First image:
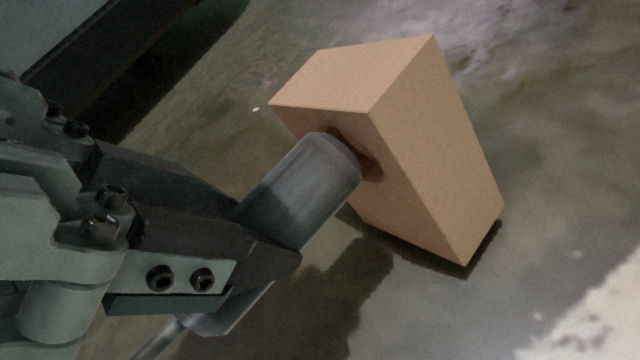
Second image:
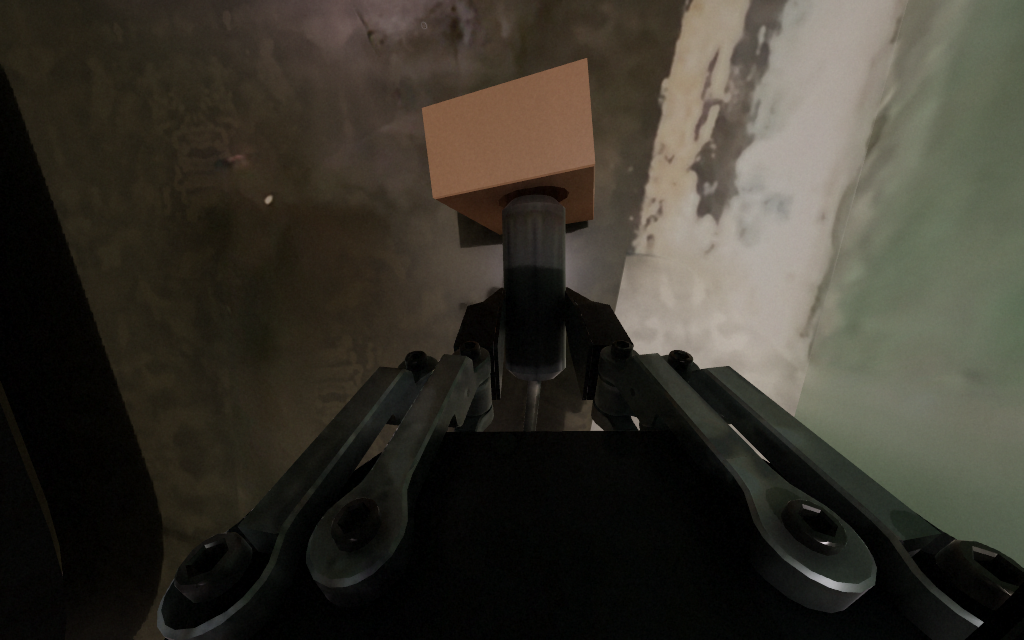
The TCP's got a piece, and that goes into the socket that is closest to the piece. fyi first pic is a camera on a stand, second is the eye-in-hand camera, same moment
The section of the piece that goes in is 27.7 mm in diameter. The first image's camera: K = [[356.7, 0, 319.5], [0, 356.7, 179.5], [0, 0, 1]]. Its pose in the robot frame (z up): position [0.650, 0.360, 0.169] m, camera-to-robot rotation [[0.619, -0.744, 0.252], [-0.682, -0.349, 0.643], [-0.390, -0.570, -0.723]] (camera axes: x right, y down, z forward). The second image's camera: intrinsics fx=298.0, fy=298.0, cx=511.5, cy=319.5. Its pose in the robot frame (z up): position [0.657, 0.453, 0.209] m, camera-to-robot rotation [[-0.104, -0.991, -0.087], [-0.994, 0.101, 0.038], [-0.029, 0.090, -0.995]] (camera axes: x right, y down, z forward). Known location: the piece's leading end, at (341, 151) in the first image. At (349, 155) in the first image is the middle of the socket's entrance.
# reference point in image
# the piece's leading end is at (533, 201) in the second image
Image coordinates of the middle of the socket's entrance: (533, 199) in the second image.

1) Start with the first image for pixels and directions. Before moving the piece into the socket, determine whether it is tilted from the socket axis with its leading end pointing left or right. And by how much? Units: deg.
right, 4°

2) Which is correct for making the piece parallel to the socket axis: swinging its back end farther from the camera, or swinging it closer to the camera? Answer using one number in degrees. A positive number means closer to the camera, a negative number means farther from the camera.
+5

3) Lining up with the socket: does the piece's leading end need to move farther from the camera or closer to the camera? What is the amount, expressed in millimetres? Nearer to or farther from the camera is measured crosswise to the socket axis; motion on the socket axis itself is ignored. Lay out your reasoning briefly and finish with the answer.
The first image: leading end at (341, 151), socket at (349, 155)
The second image: leading end at (533, 201), socket at (533, 199)
Let g be the gap along the axis, d the offset away from the first image's camera, and s the offset to the right in the first image
s ≈ -3.3 mm
In the first image it looks 0.8 mm out along the axis: 0.94 g + 0.35 d = 0.8
In the second image it looks 0.2 mm across the axis (right is positive): -0.71 d + 0.7 s = 0.2
Solving: g = 2.2 mm, d = -3.5 mm
Answer: farther, 3.5 mm
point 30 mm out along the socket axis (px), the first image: (299, 215)
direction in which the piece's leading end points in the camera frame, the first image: [0.68, -0.71, 0.17]
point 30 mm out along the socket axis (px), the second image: (539, 266)
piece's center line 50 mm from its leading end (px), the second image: (533, 316)
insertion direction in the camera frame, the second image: [-0.10, -0.99, -0.09]
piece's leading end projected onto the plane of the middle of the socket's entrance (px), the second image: (533, 195)
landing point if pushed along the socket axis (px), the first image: (345, 147)

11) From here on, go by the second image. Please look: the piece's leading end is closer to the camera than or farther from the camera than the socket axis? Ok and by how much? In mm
closer, 4.9 mm

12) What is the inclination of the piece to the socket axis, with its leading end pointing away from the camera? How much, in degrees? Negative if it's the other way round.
-1

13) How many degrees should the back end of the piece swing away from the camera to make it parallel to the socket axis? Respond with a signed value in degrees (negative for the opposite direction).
-1
